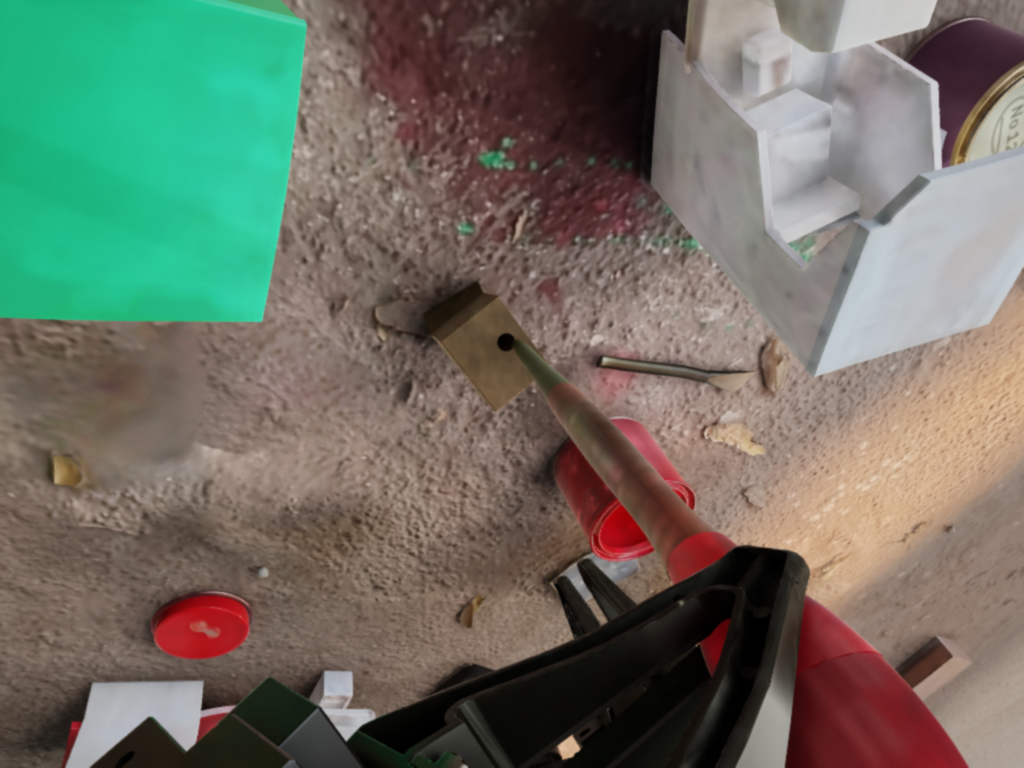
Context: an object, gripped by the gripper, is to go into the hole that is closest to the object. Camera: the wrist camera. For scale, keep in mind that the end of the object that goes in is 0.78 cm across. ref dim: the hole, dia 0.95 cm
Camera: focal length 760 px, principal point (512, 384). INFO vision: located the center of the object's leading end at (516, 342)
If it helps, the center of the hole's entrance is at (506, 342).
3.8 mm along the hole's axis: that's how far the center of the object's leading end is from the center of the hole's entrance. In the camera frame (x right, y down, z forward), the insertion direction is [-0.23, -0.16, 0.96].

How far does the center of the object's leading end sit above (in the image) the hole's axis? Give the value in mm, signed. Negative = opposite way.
0.2
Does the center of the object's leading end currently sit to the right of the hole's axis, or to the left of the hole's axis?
right
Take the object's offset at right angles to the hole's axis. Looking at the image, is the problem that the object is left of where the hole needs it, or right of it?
It's right of it.
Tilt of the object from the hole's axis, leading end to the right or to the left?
right
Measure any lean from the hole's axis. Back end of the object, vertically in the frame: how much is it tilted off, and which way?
5°, down
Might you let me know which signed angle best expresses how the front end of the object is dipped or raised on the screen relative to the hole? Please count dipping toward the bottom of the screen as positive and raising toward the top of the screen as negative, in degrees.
-5°
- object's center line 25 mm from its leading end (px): (524, 351)
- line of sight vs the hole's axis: 14°
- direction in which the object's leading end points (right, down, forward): [-0.15, -0.24, 0.96]
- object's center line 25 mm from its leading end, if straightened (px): (527, 347)
